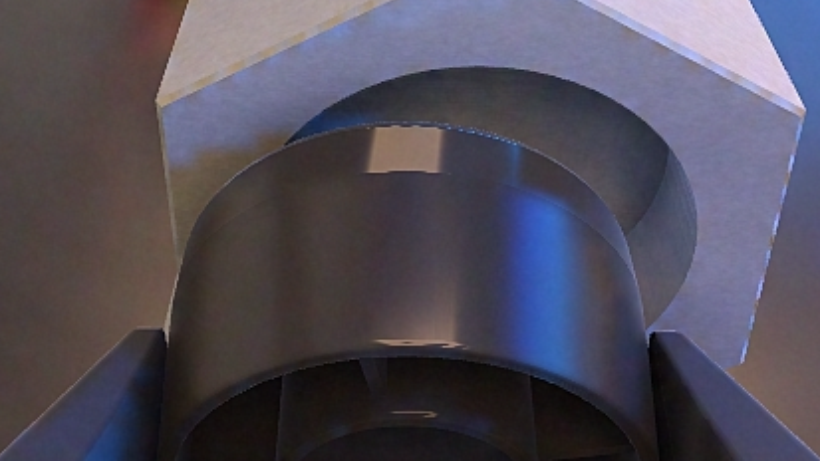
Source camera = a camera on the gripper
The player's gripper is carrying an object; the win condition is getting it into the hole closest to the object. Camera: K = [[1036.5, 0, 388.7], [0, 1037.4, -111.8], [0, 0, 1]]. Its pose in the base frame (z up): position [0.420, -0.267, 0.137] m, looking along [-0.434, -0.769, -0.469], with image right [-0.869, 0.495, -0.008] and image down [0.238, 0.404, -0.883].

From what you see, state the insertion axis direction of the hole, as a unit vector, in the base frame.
[-0.51, -0.86, 0.00]

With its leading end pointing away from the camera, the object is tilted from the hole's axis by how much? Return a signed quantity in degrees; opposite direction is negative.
-4.4

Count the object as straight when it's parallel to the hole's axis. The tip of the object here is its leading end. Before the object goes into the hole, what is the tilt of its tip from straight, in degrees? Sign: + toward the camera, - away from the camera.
+4.4°

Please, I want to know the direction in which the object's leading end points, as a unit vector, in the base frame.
[-0.50, -0.86, 0.08]

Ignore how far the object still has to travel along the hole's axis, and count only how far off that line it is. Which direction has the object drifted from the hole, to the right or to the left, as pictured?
It has drifted to the left.

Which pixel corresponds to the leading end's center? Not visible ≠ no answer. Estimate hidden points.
(406, 276)

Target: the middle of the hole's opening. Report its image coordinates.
(471, 245)

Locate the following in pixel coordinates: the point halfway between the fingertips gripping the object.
(406, 381)

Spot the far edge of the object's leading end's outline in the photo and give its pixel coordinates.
(414, 404)

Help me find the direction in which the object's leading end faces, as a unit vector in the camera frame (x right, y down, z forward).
[0.01, -0.53, 0.85]

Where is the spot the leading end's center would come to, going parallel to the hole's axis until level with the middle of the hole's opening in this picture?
(406, 246)

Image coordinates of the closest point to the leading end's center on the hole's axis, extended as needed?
(474, 275)
